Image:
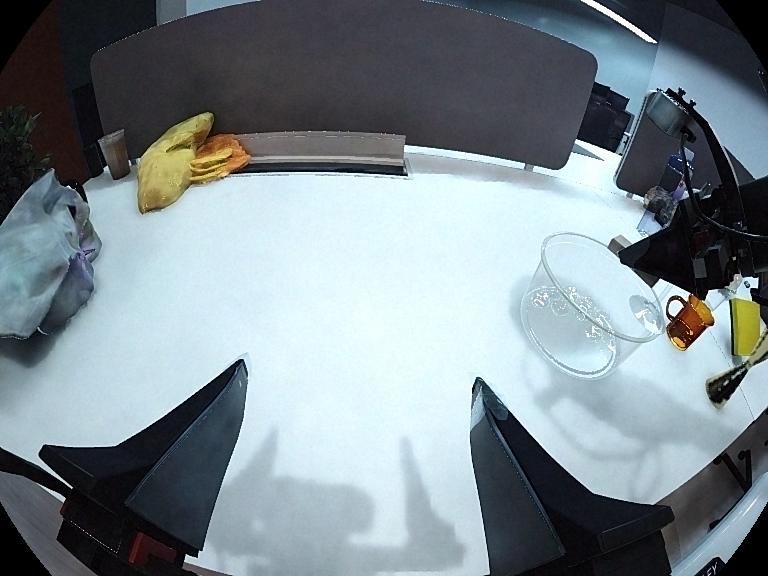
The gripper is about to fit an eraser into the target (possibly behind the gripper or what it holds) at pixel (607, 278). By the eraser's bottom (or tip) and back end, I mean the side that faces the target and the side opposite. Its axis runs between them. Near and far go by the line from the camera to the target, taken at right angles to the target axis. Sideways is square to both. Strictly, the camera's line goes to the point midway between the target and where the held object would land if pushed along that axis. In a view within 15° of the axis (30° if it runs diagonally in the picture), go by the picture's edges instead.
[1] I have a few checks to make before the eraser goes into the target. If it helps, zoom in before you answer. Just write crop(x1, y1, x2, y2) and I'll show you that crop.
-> crop(478, 150, 768, 440)
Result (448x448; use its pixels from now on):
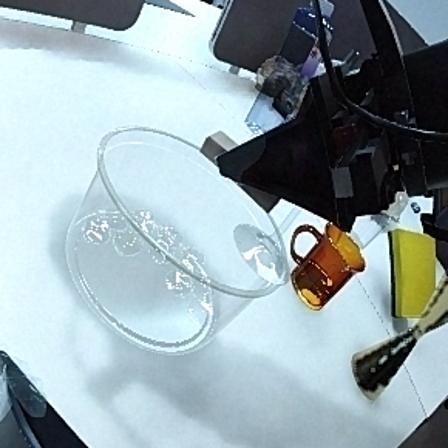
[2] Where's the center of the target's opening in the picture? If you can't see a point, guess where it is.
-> [200, 198]
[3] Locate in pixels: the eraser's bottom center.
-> [239, 176]
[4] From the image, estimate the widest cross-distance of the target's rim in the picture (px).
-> 218
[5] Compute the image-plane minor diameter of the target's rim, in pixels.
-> 101
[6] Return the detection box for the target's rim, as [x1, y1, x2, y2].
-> [103, 129, 283, 289]
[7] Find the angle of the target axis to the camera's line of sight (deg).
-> 64
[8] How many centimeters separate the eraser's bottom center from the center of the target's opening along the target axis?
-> 4.06 cm
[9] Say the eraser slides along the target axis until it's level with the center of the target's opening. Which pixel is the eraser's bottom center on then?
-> [202, 230]
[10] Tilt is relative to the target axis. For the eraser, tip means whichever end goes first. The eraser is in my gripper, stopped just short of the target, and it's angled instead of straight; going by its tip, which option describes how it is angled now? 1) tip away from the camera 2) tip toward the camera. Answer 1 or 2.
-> 1
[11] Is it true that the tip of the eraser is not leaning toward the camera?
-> Yes
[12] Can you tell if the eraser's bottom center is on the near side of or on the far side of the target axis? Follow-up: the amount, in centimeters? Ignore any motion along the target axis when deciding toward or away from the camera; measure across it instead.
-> Can't tell exactly from this view: somewhere between 3.30 cm to the near side and 2.30 cm to the near side. I'd look again from closer, or from another side.
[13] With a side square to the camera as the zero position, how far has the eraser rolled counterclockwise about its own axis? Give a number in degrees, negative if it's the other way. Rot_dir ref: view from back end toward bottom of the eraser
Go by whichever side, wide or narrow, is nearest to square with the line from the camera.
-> -10
